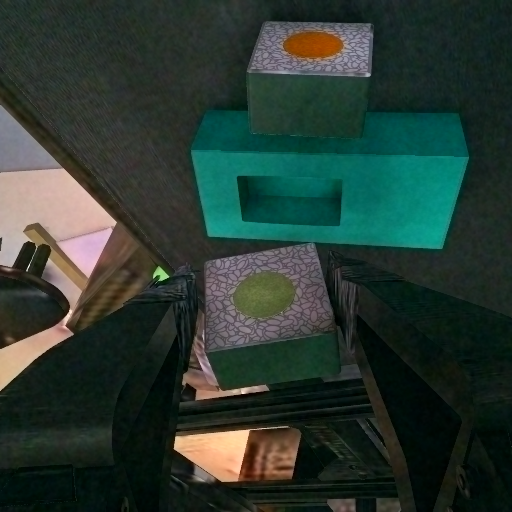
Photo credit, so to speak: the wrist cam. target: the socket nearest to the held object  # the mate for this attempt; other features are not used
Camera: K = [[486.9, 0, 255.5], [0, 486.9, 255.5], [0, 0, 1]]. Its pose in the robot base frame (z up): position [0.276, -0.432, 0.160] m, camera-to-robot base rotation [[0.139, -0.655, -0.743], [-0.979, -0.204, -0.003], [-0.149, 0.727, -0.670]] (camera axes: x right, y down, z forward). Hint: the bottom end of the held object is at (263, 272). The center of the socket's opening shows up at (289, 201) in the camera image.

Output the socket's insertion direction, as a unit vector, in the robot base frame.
[0.00, 0.00, -1.00]
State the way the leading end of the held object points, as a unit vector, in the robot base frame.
[-0.10, 0.21, -0.97]
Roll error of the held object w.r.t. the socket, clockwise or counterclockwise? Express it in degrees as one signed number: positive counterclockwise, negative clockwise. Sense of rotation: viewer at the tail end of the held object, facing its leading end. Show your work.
Across its leading end, its midline runs from (211, 281) to (317, 263)
Matched to the socket, that would run from (210, 277) to (317, 266)
So it's rolled about 6° counterclockwise
Answer: 6
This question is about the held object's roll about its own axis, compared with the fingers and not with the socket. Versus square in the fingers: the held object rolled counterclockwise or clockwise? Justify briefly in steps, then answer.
Across its leading end, its midline runs from (211, 281) to (317, 263)
Square in the fingers, that would run from (210, 276) to (317, 268)
So it's rolled about 8° counterclockwise
Answer: Counterclockwise
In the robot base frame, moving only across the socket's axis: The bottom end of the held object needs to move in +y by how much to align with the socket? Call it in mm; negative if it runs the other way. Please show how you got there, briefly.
Move right ≈ 4.8 mm, along [0.05, -1.00, 0.00]
Move away from the camera ≈ -3.0 mm, along [-1.00, -0.05, 0.00]
y: 4.8 × -1.0 + -3.0 × -0.05 = -4.6 mm
Answer: -4.6
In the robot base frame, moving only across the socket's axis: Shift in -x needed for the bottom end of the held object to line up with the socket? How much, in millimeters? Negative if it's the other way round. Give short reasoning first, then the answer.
Move right ≈ 4.8 mm, along [0.05, -1.00, 0.00]
Move away from the camera ≈ -3.0 mm, along [-1.00, -0.05, 0.00]
x: 4.8 × 0.05 + -3.0 × -1.0 = 3.2 mm
Answer: -3.2
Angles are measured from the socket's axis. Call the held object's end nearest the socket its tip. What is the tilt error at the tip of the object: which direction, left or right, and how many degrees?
Left, 12°
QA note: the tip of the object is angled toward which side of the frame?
Left
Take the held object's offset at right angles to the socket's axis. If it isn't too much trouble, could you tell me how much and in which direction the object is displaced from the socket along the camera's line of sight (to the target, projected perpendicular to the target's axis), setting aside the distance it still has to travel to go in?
3.0 mm away from the camera
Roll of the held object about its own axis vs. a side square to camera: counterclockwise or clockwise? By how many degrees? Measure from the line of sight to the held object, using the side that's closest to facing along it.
5° counterclockwise
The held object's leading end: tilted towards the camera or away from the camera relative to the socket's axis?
Away
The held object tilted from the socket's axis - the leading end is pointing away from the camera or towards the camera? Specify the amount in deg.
5° away
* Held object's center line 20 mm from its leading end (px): (269, 318)
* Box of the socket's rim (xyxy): [236, 174, 343, 226]
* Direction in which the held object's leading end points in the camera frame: [-0.07, -0.69, 0.72]
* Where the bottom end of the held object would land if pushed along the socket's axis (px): (276, 205)
